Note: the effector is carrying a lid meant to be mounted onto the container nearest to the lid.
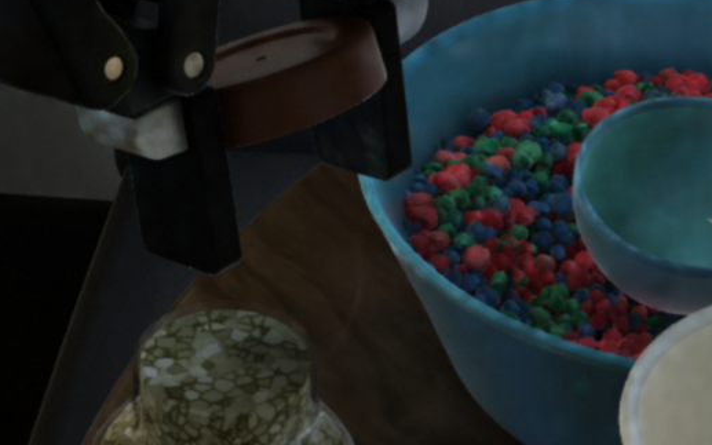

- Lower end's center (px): (278, 110)
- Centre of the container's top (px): (225, 356)
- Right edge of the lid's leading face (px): (389, 76)
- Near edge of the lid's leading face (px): (266, 141)
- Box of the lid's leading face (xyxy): [168, 68, 387, 154]
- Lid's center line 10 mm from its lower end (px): (262, 62)
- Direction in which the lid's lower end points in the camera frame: [0.28, 0.91, 0.29]
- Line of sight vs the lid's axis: 77°
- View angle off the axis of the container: 51°
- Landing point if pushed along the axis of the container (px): (275, 296)
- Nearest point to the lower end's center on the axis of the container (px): (225, 166)
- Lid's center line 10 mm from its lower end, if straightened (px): (279, 66)
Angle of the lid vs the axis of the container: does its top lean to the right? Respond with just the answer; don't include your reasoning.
No
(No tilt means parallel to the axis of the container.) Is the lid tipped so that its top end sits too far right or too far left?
left
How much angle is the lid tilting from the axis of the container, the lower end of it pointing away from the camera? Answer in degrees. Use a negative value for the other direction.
-20
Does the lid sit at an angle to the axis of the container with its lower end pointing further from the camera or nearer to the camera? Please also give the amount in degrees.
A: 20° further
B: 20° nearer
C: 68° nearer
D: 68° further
B
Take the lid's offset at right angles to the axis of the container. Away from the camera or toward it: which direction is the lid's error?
Away from the camera.
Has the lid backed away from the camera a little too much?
Yes
